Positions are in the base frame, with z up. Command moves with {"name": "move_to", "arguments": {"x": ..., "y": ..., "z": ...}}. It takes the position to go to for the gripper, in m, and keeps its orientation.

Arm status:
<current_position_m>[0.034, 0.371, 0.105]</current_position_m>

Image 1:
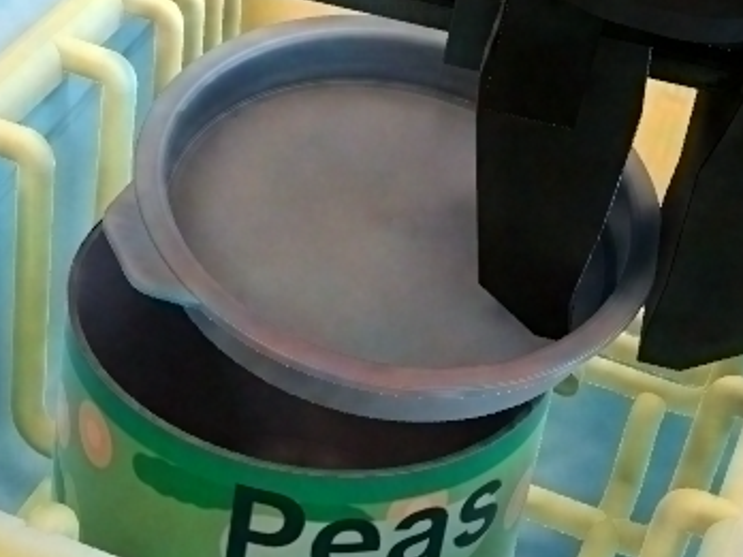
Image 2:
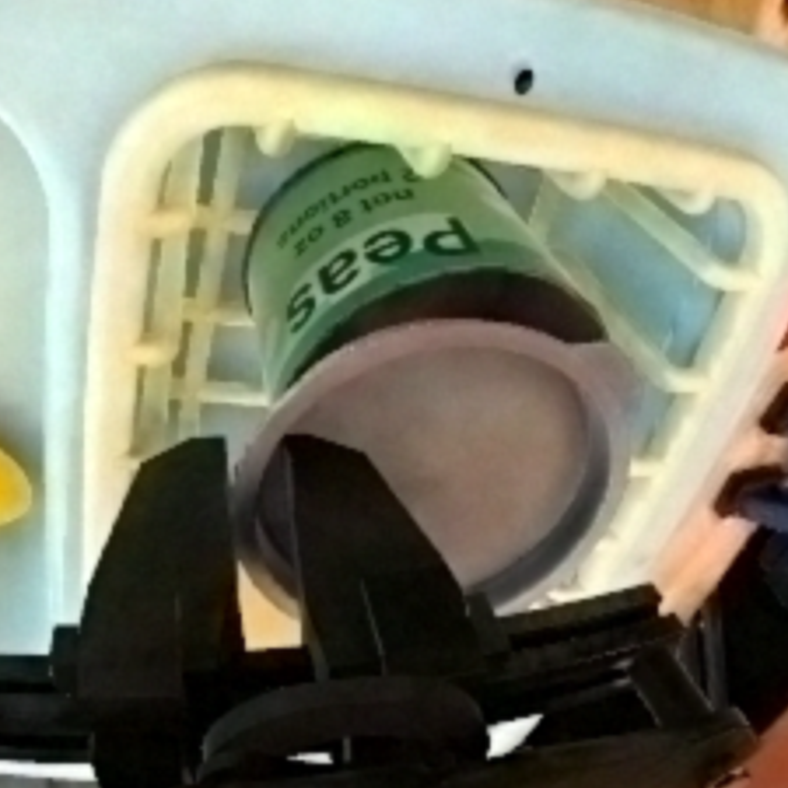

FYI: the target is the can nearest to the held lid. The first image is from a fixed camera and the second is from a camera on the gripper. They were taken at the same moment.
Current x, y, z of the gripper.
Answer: [0.034, 0.371, 0.105]
